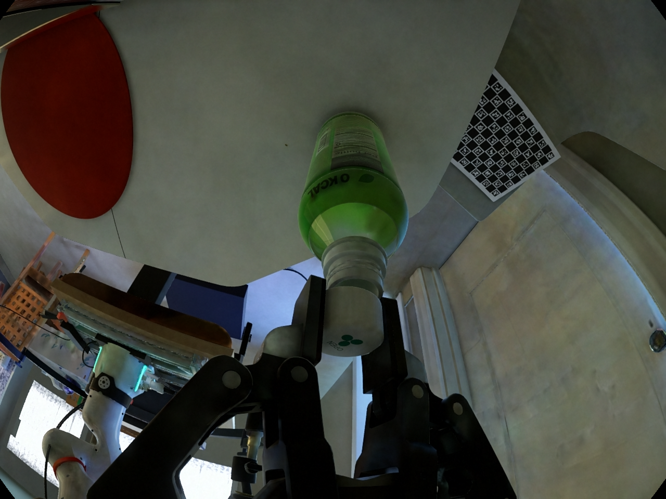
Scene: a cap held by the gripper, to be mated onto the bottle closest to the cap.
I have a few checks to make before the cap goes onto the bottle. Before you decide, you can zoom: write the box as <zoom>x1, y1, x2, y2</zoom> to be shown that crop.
<zoom>290, 240, 420, 370</zoom>
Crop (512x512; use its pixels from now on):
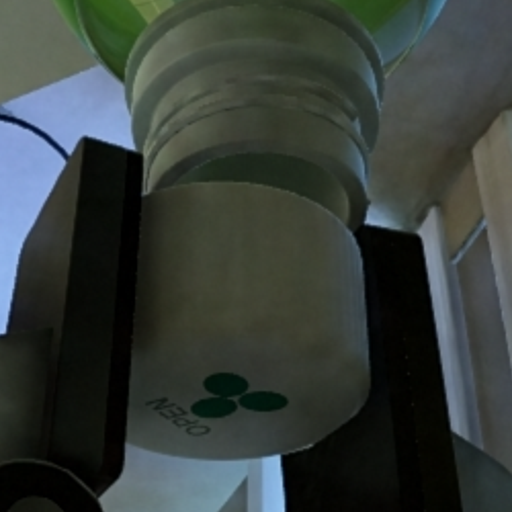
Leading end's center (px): (221, 262)
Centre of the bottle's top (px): (257, 216)
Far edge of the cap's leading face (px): (223, 333)
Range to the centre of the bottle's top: 12.3 cm
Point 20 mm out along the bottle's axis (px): (259, 368)
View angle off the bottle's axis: 50°
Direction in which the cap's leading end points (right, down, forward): [0.04, -0.69, 0.72]
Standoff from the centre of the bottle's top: 6.7 mm
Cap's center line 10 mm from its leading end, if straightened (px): (220, 339)
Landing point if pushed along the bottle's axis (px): (222, 214)
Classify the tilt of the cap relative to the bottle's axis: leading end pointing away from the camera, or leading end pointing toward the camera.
Toward
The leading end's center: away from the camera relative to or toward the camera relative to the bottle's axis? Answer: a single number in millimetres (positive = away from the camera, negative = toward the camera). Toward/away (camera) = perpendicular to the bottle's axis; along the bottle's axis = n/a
-0.3
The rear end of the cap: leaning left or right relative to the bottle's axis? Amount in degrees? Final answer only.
0°
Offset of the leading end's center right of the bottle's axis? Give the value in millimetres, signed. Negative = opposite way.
-3.9
